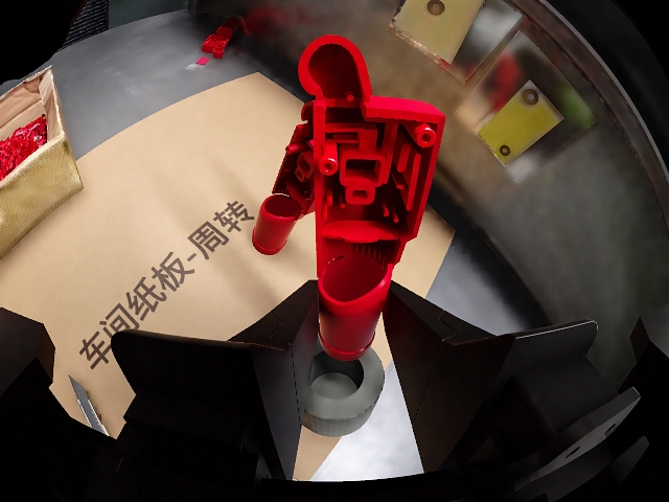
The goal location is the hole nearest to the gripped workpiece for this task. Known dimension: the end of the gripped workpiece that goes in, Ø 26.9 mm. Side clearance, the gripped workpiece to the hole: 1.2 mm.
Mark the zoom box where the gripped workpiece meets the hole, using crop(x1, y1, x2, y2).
crop(160, 140, 500, 480)
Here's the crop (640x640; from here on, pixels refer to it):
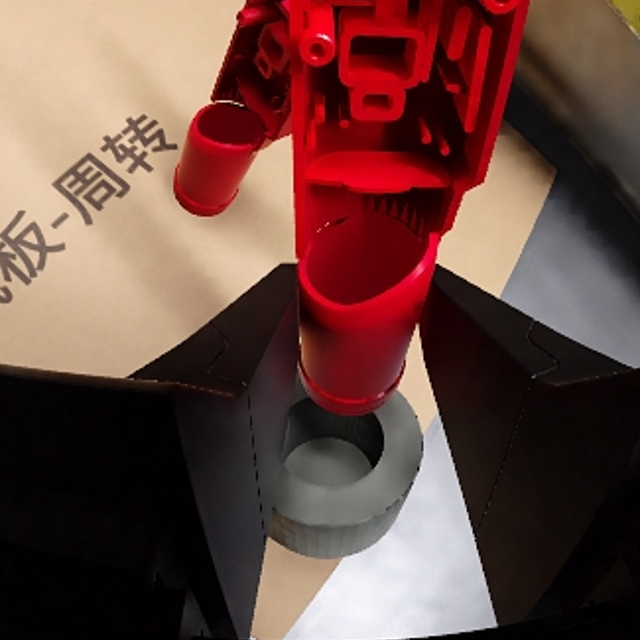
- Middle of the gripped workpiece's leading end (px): x=350, y=371
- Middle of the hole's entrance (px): x=330, y=438
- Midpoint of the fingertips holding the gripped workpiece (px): x=352, y=286
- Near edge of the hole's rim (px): x=325, y=487
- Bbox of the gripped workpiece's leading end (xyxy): [301, 330, 399, 416]
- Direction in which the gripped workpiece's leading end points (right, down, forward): [-0.03, 0.70, 0.71]
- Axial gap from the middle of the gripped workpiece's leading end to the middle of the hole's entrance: 14.3 mm
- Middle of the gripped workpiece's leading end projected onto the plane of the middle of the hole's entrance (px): x=347, y=398
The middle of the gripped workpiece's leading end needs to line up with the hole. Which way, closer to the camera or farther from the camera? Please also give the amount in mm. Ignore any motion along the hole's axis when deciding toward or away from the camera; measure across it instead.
Closer, 13.3 mm
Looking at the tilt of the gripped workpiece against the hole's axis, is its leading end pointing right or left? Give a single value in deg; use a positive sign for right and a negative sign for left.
-1
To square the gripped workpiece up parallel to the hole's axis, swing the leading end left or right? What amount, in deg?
Right, 1 deg
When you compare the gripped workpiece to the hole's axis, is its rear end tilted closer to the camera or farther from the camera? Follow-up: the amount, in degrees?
Closer, 7 deg
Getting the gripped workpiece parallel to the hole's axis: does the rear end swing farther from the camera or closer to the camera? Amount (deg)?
Farther, 7 deg
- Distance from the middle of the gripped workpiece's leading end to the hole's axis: 13.8 mm
